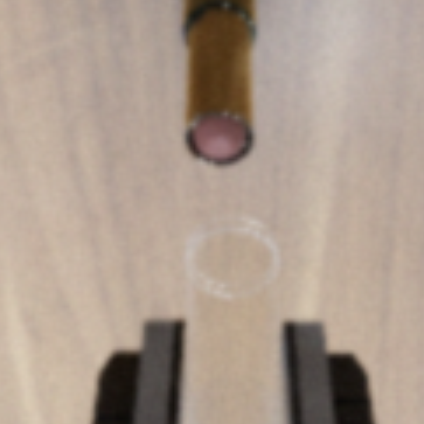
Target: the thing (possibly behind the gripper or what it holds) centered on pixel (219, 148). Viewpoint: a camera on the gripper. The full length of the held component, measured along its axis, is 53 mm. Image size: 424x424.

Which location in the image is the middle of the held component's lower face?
(231, 252)
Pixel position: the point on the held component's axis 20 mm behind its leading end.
(232, 325)
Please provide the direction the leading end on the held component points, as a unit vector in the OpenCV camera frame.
[-0.03, -0.74, 0.67]
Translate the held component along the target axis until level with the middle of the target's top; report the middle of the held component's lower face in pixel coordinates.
(230, 148)
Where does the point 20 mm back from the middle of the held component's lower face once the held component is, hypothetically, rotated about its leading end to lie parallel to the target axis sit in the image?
(232, 331)
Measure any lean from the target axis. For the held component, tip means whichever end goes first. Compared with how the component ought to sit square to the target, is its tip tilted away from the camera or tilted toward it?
Away from the camera
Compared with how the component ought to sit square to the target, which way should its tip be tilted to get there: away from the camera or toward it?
Toward it
